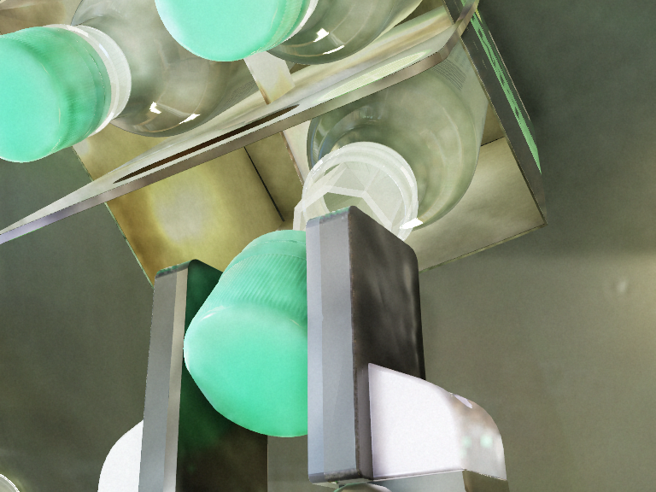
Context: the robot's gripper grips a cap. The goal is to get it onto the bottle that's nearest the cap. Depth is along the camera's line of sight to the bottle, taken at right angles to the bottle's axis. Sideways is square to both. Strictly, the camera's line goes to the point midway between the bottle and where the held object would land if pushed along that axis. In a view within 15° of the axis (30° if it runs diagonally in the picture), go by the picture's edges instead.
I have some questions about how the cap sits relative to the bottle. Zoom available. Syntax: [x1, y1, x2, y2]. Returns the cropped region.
[120, 130, 470, 480]
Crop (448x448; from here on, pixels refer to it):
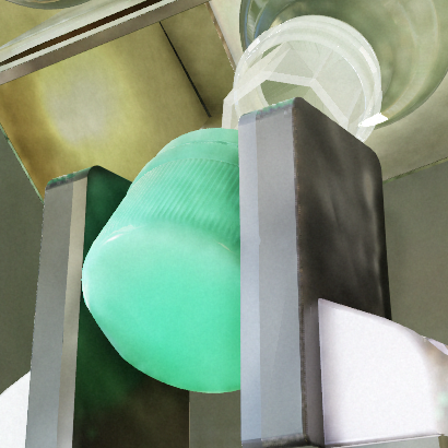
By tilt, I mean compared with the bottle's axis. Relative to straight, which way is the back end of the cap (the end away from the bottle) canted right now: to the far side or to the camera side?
Far side
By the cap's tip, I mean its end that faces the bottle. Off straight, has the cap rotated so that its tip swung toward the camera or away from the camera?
Toward the camera
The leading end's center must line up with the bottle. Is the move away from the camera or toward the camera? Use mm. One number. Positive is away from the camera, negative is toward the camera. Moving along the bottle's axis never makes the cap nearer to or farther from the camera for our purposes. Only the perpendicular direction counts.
0
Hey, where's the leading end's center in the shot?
(237, 210)
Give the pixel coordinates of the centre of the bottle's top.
(282, 134)
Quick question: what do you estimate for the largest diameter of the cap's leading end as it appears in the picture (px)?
195
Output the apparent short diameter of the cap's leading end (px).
148
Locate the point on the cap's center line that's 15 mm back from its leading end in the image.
(197, 284)
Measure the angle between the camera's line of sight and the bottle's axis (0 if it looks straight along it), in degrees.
24
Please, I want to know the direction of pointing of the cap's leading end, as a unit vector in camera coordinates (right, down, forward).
[0.29, -0.53, 0.80]
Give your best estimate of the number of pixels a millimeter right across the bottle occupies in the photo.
6.5
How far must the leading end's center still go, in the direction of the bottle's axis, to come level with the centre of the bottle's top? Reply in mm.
28 mm
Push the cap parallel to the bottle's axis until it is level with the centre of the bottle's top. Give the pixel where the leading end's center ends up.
(281, 135)
